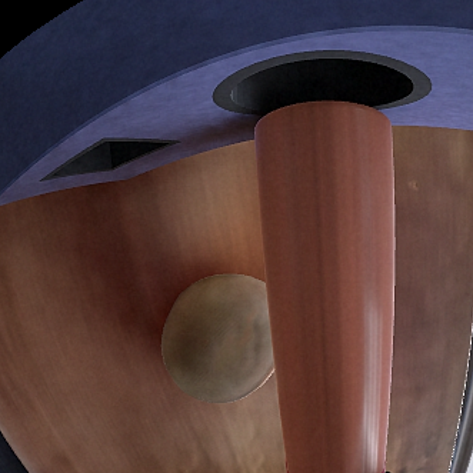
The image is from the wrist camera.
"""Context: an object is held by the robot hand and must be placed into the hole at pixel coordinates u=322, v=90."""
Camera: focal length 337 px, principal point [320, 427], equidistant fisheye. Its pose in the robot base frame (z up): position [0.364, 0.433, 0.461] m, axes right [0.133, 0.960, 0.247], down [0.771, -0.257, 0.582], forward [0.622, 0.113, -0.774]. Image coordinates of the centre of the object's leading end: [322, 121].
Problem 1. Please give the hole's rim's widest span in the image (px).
183 px

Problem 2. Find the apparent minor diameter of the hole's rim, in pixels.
53 px

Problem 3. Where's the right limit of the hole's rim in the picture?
[411, 92]

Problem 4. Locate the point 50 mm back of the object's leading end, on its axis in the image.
[331, 316]

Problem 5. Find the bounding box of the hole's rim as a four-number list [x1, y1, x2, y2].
[230, 58, 413, 112]

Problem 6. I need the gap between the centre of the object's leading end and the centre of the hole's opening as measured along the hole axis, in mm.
2 mm

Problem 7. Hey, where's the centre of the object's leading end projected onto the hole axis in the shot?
[322, 98]

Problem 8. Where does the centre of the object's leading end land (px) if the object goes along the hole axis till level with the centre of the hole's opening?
[322, 114]

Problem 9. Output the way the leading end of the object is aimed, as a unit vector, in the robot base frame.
[-0.99, 0.11, -0.08]

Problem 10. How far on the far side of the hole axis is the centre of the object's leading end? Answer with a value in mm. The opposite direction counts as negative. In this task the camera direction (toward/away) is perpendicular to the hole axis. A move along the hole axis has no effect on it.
19

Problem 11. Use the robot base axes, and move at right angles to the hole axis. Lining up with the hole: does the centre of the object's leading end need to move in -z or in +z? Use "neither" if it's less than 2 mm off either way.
+z

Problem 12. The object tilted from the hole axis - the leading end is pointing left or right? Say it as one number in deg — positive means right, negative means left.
0.9

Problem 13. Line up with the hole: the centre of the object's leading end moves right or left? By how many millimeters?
0 mm

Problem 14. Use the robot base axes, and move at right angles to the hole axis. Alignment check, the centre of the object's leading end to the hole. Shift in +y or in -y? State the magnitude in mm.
-y, 5 mm

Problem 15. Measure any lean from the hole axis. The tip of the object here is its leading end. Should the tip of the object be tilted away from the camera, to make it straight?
No

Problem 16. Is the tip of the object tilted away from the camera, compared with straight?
Yes

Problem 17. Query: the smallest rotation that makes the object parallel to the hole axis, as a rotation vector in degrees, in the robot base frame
[0, 5, 2]
